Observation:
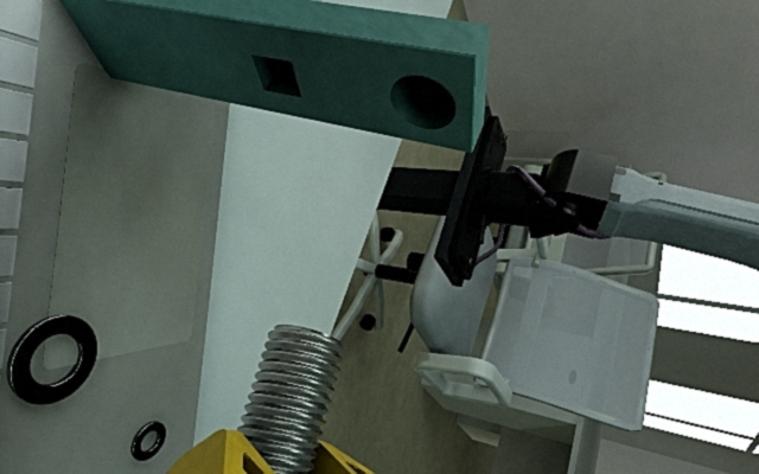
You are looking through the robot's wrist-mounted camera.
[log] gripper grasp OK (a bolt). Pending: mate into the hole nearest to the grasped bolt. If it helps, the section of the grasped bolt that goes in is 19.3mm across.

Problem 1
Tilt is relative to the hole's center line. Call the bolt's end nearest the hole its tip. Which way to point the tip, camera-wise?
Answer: Away from the camera.
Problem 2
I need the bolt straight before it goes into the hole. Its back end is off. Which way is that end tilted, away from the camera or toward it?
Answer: Away from the camera.
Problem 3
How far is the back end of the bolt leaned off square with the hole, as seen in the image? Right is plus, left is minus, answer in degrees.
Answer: 10°
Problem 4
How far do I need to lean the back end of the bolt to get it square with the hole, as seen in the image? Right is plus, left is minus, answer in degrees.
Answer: -10°
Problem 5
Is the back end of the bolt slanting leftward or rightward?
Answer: It slants rightward.
